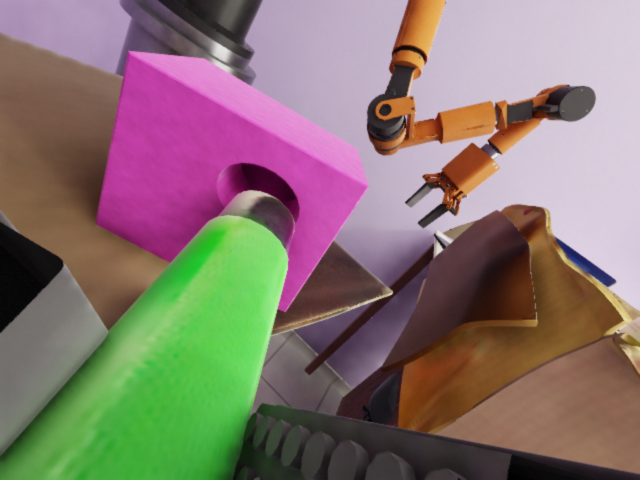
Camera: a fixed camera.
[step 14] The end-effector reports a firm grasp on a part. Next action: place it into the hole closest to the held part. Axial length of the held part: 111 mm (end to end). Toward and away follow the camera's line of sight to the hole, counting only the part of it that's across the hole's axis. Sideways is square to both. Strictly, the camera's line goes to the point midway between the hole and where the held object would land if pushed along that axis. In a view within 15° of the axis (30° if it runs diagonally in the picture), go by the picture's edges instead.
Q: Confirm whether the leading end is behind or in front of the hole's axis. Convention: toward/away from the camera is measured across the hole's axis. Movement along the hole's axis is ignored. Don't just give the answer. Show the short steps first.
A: Leading end at (265, 213), hole at (258, 200)
Gap along the axis ≈ 0.7 mm
Pushed straight in, it lands at (265, 213)
Its miss has a component of 8.0 px away from the viewer
Scale that way ≈ 3.12 px/mm
Offset = 8.0 / 3.12 = 2.6 mm
Answer: Behind

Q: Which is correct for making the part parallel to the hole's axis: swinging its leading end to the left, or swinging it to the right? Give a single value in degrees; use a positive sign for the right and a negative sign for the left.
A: -1

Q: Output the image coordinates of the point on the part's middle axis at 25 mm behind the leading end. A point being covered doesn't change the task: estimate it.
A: (241, 259)
